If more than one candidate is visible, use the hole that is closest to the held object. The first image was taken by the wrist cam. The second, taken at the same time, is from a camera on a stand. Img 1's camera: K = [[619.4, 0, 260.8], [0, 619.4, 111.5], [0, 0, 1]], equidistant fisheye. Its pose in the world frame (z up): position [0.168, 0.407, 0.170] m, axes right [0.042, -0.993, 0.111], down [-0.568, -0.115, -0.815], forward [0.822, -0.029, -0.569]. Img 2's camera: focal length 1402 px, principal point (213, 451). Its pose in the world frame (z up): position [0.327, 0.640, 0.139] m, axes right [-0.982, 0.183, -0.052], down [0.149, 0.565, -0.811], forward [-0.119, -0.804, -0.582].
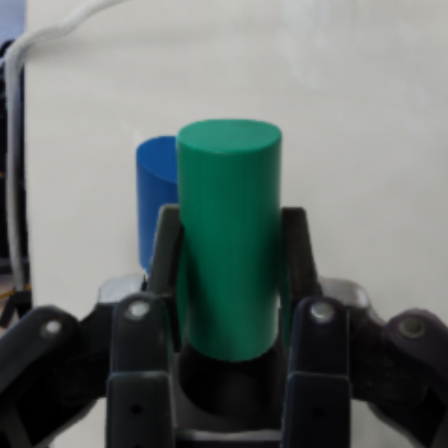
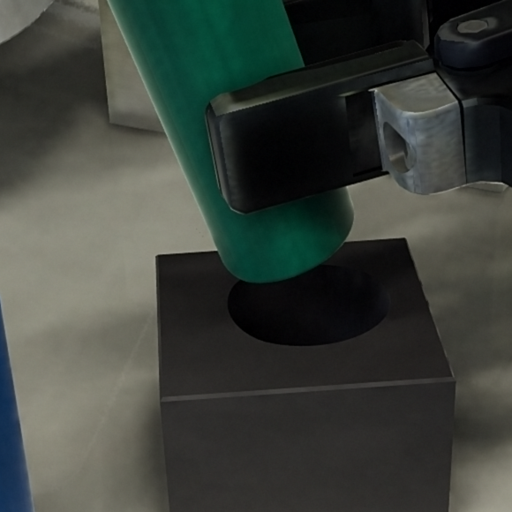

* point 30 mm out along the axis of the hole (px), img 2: (304, 162)
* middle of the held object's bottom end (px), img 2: (286, 234)
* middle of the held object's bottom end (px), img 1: (232, 333)
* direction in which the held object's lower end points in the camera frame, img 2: [0.34, 0.66, 0.68]
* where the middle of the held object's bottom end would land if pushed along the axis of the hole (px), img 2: (287, 306)
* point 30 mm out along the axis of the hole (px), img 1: (237, 316)
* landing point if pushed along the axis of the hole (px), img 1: (228, 360)
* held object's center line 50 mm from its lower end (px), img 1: (230, 179)
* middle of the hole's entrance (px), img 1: (230, 371)
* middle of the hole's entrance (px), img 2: (306, 302)
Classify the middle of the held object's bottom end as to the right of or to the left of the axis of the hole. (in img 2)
left
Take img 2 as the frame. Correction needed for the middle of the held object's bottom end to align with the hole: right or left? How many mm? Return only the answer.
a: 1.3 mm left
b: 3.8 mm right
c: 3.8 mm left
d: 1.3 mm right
b
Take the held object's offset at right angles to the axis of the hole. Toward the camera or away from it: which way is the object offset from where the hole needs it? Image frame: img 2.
Toward
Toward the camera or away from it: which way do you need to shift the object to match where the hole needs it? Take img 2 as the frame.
Away
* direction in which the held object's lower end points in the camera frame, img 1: [-0.01, 0.96, 0.28]
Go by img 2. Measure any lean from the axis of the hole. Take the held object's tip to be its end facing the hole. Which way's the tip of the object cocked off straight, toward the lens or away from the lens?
Away
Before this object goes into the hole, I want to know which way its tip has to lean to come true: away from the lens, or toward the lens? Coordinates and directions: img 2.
Toward the lens
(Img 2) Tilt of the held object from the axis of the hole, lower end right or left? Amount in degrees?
right, 16.4°
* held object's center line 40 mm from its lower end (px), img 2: (216, 58)
